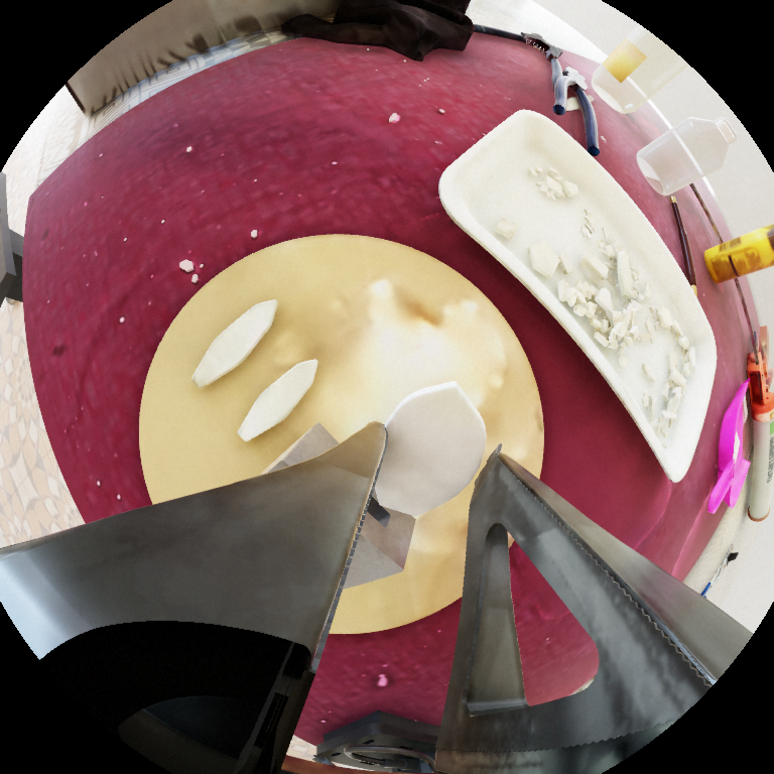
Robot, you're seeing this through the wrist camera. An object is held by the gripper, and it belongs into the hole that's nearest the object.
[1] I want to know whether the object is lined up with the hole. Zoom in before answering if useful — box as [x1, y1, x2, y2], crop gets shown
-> [260, 370, 580, 690]
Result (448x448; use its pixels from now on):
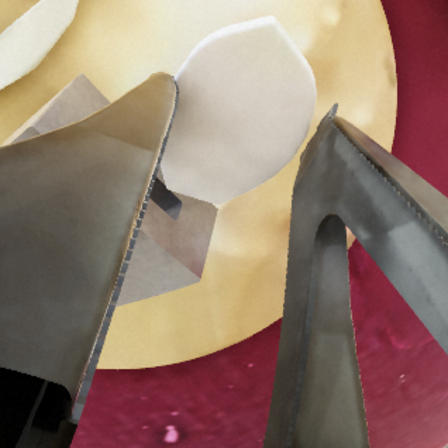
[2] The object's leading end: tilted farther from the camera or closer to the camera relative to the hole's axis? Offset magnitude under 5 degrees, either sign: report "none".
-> Farther
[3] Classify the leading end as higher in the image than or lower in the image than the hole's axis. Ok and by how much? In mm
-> 10.4 mm lower
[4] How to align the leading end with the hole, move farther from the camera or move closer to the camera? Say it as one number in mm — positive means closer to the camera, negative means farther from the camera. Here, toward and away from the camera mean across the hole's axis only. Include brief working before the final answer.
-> Leading end at (191, 193), hole at (134, 169)
Gap along the axis ≈ 7.1 mm
Pushed straight in, it lands at (167, 206)
Its miss has a component of 10.1 px farther from the camera
Scale that way ≈ 2.96 px/mm
Offset = 10.1 / 2.96 = 3.4 mm
Answer: 3.4
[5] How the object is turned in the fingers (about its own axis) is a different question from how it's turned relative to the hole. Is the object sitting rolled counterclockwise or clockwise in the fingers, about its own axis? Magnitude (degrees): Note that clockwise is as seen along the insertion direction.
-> 5 degrees clockwise
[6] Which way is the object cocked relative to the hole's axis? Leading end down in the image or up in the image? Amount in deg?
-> 24 degrees down
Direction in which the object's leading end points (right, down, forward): [-0.32, 0.85, 0.42]
